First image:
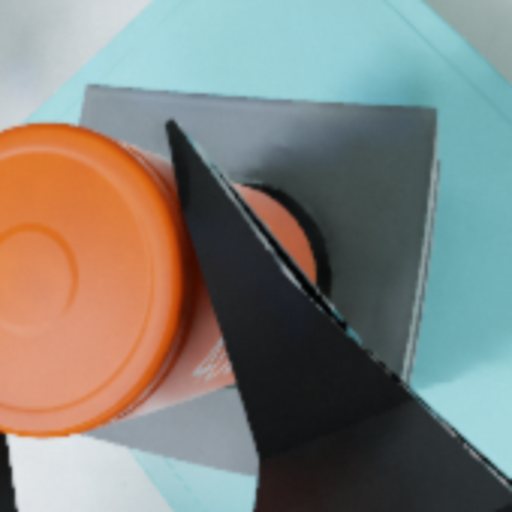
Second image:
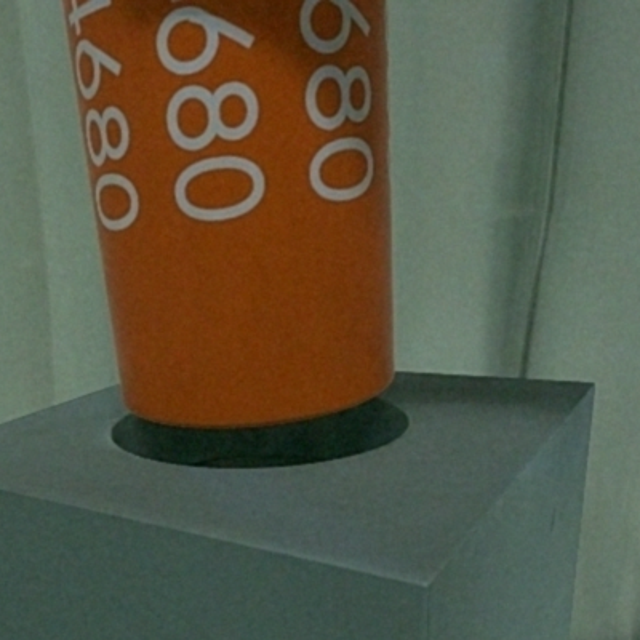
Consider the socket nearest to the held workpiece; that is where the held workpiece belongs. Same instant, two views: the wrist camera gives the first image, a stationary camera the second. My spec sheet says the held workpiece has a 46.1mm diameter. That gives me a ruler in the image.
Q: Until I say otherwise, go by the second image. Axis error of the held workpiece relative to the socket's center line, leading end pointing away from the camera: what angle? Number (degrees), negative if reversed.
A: 3
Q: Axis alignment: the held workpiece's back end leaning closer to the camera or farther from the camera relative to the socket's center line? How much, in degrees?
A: closer, 3 degrees
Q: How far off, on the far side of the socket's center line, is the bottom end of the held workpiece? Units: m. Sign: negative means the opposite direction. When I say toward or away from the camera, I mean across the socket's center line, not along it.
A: 0.000
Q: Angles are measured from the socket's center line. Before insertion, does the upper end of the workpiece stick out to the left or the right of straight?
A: left
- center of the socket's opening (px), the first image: (223,283)
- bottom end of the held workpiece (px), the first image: (216,283)
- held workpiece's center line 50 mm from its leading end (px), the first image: (120,283)
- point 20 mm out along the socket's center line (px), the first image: (199,285)
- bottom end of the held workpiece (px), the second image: (254,384)
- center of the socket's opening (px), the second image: (255,420)
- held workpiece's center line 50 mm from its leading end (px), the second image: (226,64)
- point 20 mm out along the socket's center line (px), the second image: (250,306)
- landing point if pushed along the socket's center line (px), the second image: (255,420)
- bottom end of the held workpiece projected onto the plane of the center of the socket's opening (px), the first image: (224,283)
